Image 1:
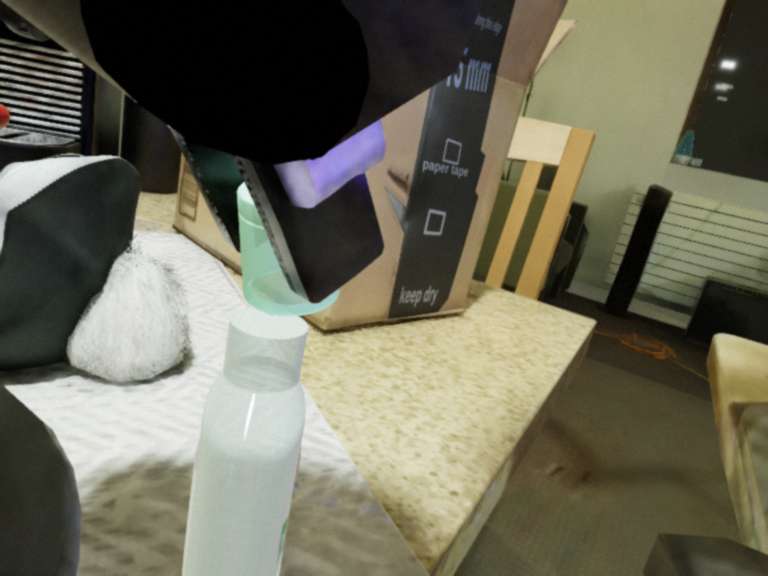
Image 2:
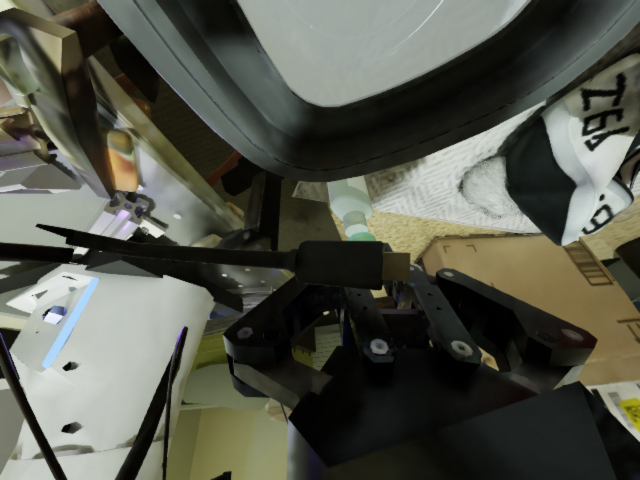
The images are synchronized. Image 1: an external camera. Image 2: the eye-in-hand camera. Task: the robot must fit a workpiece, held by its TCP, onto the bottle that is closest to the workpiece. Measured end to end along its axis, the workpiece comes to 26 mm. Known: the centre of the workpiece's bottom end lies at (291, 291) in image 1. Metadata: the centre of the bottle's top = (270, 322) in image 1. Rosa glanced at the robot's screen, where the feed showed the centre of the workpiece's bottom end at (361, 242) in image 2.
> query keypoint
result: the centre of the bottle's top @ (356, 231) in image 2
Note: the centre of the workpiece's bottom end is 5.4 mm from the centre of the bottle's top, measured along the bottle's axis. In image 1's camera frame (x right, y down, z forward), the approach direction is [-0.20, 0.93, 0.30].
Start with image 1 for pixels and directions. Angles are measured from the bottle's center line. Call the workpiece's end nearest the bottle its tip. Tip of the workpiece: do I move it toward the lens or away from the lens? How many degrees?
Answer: Toward the lens, 12°
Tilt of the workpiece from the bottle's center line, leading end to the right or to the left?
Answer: right
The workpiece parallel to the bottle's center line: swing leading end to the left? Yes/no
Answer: yes
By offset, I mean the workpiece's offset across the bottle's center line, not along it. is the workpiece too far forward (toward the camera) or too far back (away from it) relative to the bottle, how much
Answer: too far back, 8 mm
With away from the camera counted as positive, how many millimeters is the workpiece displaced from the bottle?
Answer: 8 mm
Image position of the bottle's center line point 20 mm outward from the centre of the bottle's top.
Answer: (282, 237)
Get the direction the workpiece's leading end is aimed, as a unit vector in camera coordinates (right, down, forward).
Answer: [-0.07, 0.86, 0.50]
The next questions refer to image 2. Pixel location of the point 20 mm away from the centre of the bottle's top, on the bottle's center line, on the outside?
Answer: (360, 254)
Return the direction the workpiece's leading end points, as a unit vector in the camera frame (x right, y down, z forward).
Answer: [0.00, -0.67, 0.74]
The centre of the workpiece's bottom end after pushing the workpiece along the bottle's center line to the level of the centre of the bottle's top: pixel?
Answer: (360, 236)
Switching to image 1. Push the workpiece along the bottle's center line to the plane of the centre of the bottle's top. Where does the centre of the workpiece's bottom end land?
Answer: (288, 312)
